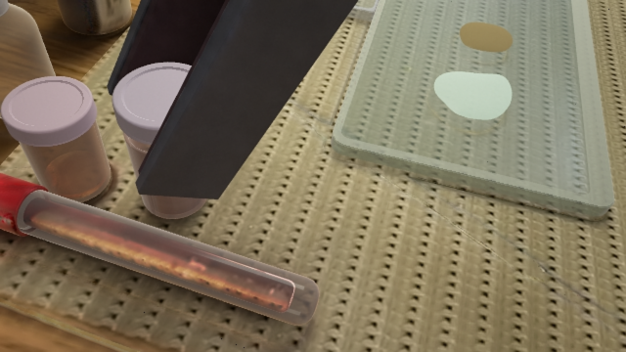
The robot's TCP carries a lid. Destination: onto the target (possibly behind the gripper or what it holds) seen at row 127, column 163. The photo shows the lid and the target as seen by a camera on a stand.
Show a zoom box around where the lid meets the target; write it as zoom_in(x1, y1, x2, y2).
zoom_in(80, 80, 290, 290)
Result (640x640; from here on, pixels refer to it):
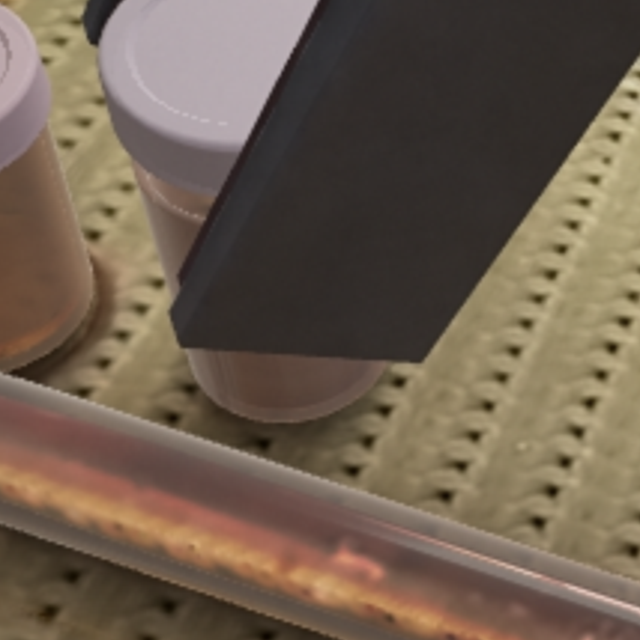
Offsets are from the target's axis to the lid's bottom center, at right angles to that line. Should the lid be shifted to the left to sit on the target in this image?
Yes
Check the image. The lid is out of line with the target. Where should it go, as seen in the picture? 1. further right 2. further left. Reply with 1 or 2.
2
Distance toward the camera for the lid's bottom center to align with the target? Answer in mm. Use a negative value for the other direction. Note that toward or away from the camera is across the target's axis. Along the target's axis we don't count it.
-12.3
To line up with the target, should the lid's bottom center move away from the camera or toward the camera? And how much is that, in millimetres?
12.3 mm away
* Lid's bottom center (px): (267, 92)
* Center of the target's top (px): (253, 142)
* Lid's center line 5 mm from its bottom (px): (258, 43)
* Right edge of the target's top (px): (373, 124)
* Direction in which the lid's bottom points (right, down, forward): [-0.07, 0.64, 0.76]
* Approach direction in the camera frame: [-0.08, 0.64, 0.76]
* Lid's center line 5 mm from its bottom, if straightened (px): (258, 43)
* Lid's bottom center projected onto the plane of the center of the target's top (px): (293, 236)
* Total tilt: 1°
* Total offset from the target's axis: 12.4 mm
